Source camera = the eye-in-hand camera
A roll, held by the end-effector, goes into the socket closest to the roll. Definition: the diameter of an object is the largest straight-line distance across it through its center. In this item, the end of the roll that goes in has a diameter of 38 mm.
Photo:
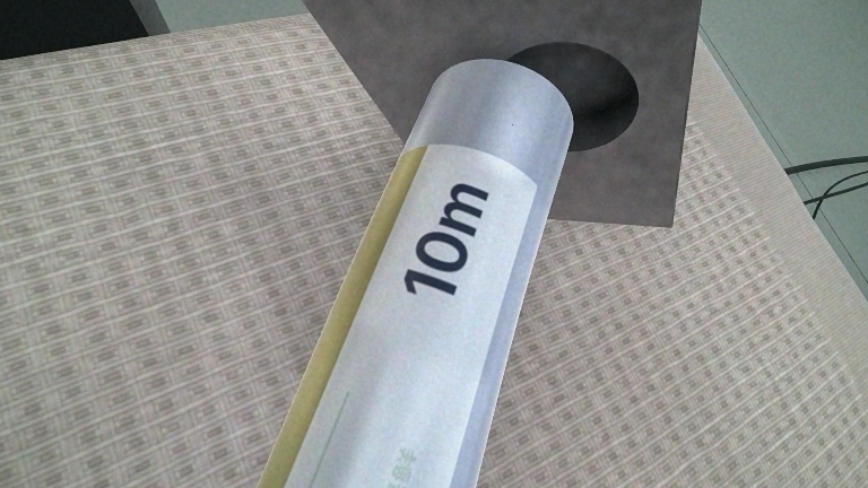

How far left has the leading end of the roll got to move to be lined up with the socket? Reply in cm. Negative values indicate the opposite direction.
-1.42
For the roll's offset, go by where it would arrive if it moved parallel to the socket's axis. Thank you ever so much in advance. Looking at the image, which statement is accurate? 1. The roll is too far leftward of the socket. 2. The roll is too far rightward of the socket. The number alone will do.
1
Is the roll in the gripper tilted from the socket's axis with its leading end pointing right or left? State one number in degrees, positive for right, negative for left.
1
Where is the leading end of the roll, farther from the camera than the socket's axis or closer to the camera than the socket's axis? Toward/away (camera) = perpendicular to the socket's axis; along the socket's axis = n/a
closer
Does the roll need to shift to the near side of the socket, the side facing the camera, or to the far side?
far
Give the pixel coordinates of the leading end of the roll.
[499, 117]
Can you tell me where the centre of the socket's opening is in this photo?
[559, 105]
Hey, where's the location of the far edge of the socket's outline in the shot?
[541, 148]
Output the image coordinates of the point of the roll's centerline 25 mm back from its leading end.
[470, 197]
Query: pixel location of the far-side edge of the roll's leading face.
[490, 159]
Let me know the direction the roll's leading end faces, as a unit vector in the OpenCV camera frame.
[0.33, -0.87, 0.36]
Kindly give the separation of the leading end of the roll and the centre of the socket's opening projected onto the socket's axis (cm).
1.14
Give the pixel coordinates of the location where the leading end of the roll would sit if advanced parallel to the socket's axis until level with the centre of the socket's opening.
[510, 84]
